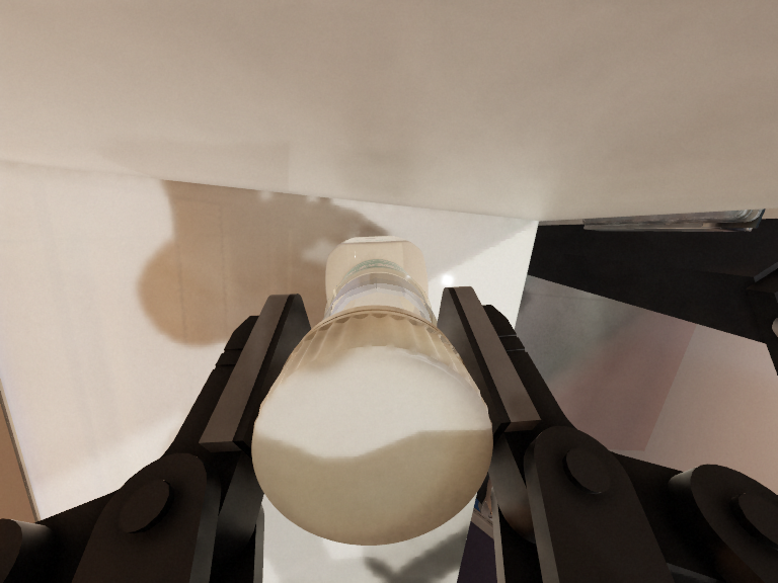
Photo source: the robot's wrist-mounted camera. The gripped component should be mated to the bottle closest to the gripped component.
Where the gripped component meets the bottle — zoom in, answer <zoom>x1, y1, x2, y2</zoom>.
<zoom>190, 160, 490, 460</zoom>
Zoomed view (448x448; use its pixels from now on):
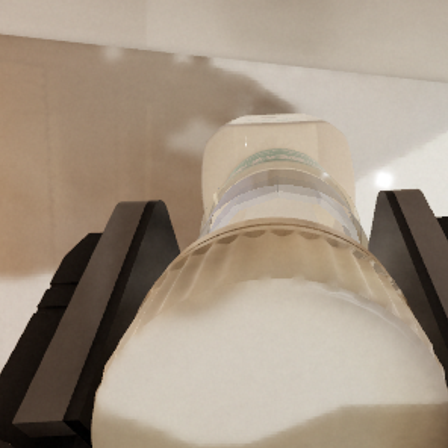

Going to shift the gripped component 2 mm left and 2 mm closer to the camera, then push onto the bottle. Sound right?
Not yet. That move goes the wrong way. Move the gripped component 2 mm right and 2 mm closer to the camera. Then slide it straight on.

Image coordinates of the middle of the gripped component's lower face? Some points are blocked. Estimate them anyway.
[277, 341]

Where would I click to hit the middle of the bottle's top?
[284, 272]

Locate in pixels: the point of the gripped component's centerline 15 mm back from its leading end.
[277, 417]

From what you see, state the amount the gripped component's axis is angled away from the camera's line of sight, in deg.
34°

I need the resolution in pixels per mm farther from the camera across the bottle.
4.3

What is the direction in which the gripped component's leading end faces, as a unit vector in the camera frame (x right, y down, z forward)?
[-0.05, -0.22, 0.97]

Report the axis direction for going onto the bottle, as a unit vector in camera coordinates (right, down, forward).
[-0.06, -0.24, 0.97]

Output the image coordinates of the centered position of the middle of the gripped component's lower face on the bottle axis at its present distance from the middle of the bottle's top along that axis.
[287, 332]

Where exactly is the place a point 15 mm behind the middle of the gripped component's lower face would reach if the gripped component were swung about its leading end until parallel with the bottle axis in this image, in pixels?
[278, 418]

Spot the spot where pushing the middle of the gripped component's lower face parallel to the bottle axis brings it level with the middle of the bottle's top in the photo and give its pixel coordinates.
[276, 279]
